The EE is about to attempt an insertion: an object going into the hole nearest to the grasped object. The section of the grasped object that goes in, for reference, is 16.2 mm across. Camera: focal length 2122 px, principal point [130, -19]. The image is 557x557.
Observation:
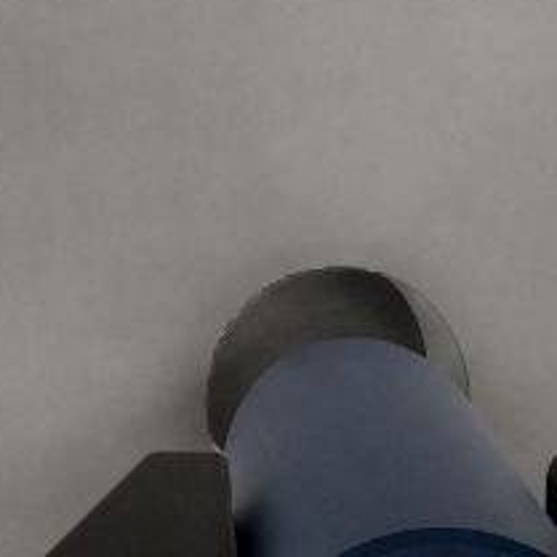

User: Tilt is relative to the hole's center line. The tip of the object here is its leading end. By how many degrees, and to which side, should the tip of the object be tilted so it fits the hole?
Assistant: 5.2° to the left
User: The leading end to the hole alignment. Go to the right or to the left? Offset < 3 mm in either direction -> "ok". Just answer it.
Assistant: ok
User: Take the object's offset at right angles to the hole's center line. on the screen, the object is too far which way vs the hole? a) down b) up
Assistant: a
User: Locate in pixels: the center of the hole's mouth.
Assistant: [338, 399]
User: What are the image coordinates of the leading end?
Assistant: [355, 468]
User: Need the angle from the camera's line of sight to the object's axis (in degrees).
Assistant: 12.0
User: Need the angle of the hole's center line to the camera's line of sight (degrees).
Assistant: 12.4
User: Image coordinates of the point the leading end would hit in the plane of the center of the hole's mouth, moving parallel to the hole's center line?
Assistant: [343, 453]
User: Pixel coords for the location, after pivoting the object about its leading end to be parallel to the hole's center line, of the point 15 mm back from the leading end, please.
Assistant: [399, 520]
